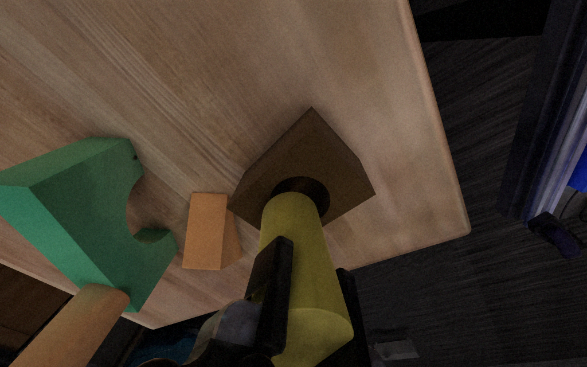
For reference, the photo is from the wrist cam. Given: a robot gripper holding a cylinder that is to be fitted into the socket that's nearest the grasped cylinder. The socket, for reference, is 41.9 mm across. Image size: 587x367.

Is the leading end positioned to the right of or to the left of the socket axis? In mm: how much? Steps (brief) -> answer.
Leading end at [289, 215], socket at [300, 202]
Gap along the axis ≈ 5.3 mm
Pushed straight in, it lands at [290, 210]
Its miss has a component of 8.9 px to the left
Scale that way ≈ 1.43 px/mm
Offset = 8.9 / 1.43 = 6.2 mm
=> Left, 6.2 mm
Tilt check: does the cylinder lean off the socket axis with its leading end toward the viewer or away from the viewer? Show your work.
Leading end at [289, 215]
50 mm back along its center line: [294, 278]
If it were straight, that would be at [282, 288]
The difference has a component of 8.7 px toward the viewer
At about 1.15 px/mm, that's 8.7 / 1.15 = 7.6 mm
Its rear end leans asin(7.6 / 50) = 9° that way, so its leading end points away from the viewer
=> Away
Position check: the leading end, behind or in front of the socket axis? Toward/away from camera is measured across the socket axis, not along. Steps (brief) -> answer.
Leading end at [289, 215], socket at [300, 202]
Gap along the axis ≈ 5.3 mm
Pushed straight in, it lands at [290, 210]
Its miss has a component of 9.5 px away from the viewer
Scale that way ≈ 1.09 px/mm
Offset = 9.5 / 1.09 = 8.7 mm
=> Behind
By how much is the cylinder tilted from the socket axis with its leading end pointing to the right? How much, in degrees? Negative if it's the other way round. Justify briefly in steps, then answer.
Leading end at [289, 215]
50 mm back along its center line: [294, 278]
If it were straight, that would be at [282, 288]
The difference has a component of 12.0 px to the right
At about 2.12 px/mm, that's 12.0 / 2.12 = 5.7 mm
Its rear end leans asin(5.7 / 50) = 7° that way, so its leading end points to the left
=> -7
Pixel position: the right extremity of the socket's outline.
[330, 204]
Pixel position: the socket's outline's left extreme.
[269, 199]
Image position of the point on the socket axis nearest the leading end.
[299, 207]
